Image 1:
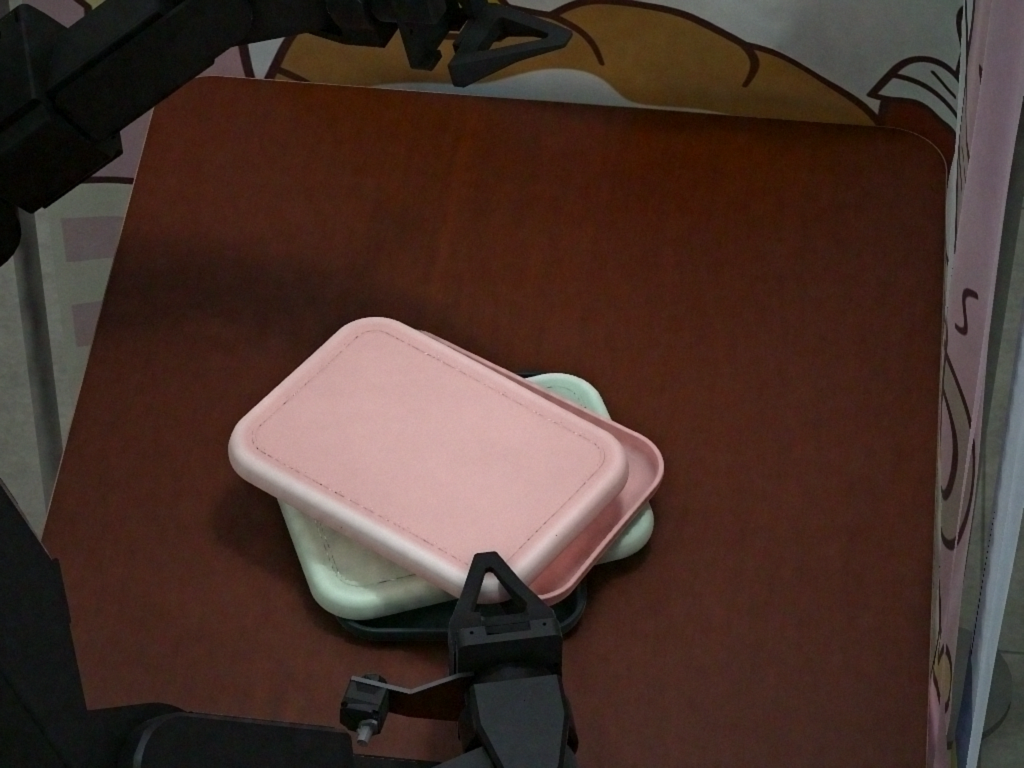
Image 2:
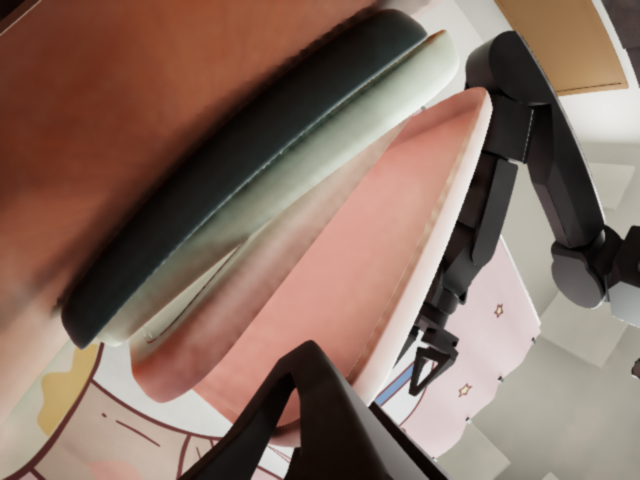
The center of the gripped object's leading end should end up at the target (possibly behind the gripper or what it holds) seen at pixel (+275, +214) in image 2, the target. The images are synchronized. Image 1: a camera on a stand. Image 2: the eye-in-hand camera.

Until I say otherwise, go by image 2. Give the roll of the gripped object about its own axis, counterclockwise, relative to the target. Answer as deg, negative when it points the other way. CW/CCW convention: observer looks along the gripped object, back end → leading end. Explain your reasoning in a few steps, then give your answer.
Across its leading end, its midline runs from [197, 394] to [400, 122]
Matched to the target, that would run from [193, 391] to [406, 119]
So it's rolled about 3° clockwise
Answer: -3
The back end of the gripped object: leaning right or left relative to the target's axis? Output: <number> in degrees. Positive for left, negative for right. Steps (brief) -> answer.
Leading end at [330, 215]
10 mm back along its center line: [341, 228]
If it were straight, that would be at [340, 228]
The difference has a component of 0.2 px right
At about 1.71 px/mm, that's 0.2 / 1.71 = 0.1 mm
Its back end leans asin(0.1 / 10) = 1° that way, so its leading end points left
Answer: -1
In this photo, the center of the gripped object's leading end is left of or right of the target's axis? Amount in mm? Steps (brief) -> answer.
Leading end at [330, 215], target at [275, 214]
Gap along the axis ≈ 18.4 mm
Pushed straight on, it lands at [309, 191]
Its miss has a component of 40.6 px right
Scale that way ≈ 1.7 px/mm
Offset = 40.6 / 1.7 = 23.9 mm
Answer: 23.9 mm right
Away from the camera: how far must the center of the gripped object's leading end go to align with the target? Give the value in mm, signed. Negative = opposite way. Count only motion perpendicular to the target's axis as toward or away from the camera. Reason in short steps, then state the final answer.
Image 2: leading end at [330, 215], target at [275, 214]
Image 1: leading end at [428, 461], target at [466, 459]
Let g be the gap along the axis, d the offset away from image 2's camera, and s the offset to the right in image 2
s ≈ 23.8 mm
In image 2 it looks 21.7 mm out along the axis: 0.99 g - 0.17 d + 0.01 s = 21.7
In image 1 it looks -1.3 mm out along the axis: 0.68 g + 0.74 d + 0.04 s = -1.3
Solving: g = 18.3 mm, d = -19.8 mm
Answer: 19.8
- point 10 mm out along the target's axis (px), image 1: [466, 449]
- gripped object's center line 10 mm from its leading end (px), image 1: [428, 451]
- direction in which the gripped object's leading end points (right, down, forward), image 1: [0.00, 0.69, 0.72]
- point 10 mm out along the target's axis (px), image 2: [285, 226]
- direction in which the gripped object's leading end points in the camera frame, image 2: [-0.64, -0.70, -0.31]
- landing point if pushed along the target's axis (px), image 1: [428, 480]
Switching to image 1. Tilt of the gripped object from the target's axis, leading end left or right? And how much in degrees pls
1° right
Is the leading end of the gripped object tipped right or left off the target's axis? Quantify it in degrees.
1° right
